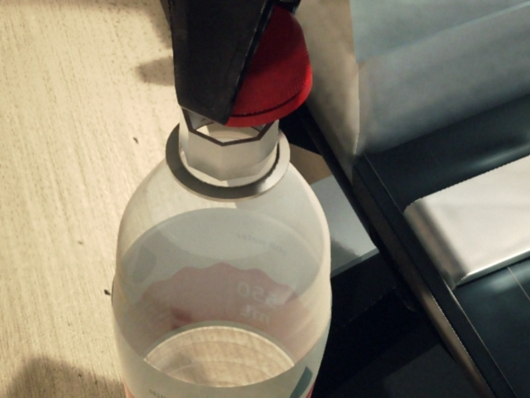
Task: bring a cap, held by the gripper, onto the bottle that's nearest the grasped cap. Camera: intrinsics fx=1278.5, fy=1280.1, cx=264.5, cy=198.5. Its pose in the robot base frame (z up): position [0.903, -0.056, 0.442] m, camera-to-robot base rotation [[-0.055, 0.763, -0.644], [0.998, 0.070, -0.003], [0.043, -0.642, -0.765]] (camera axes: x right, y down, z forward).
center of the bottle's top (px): (228, 109)
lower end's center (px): (252, 87)
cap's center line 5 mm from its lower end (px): (249, 72)
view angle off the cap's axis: 52.3°
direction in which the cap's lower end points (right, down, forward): [0.16, 0.72, 0.68]
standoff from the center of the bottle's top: 7.3 mm
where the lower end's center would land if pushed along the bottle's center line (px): (251, 107)
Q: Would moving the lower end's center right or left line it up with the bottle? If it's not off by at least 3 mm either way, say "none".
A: left
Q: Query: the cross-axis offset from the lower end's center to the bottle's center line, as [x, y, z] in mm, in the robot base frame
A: [1.3, -5.7, 0.0]
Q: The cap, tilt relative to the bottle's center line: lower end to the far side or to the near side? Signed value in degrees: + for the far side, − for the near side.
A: -6.5
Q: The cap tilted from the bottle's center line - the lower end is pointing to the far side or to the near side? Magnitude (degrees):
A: near side, 6.5°
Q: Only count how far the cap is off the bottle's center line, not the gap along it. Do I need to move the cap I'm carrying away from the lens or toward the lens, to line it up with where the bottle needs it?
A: I need to move it toward the lens.
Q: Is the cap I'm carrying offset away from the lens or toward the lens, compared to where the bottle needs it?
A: It's offset away from the lens.
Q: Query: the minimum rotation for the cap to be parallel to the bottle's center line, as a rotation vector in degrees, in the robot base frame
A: [-12, 6, 0]
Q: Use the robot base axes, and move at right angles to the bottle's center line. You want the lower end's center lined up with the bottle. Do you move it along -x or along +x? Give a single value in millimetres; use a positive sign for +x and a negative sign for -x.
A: +1.3
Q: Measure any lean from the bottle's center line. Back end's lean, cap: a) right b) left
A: b
